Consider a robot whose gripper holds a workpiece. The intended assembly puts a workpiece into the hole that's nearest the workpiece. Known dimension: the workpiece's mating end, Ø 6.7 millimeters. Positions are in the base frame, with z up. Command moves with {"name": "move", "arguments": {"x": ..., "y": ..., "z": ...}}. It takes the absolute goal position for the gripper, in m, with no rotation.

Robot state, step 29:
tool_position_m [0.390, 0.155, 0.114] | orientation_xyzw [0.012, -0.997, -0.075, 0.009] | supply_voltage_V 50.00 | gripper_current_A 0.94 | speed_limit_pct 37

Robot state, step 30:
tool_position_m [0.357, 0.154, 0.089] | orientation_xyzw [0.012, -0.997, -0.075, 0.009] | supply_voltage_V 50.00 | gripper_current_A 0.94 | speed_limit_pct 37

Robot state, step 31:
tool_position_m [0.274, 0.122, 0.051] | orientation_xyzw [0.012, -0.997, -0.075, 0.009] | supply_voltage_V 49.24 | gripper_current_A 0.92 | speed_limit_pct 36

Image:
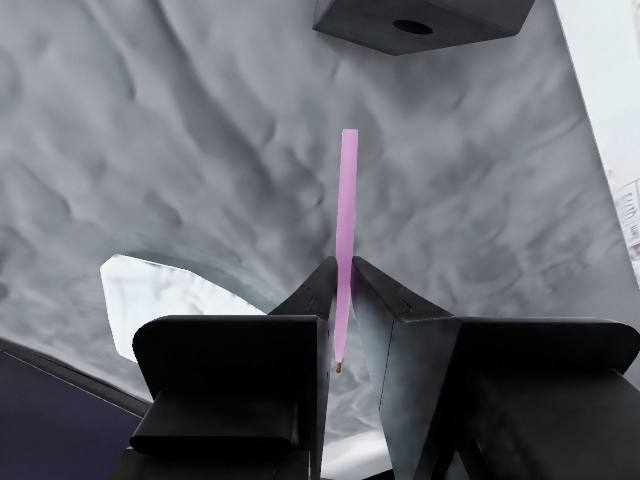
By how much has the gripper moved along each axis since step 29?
[-0.116, -0.033, -0.063]
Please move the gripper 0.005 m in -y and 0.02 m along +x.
{"name": "move", "arguments": {"x": 0.294, "y": 0.117, "z": 0.051}}
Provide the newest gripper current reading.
0.92 A
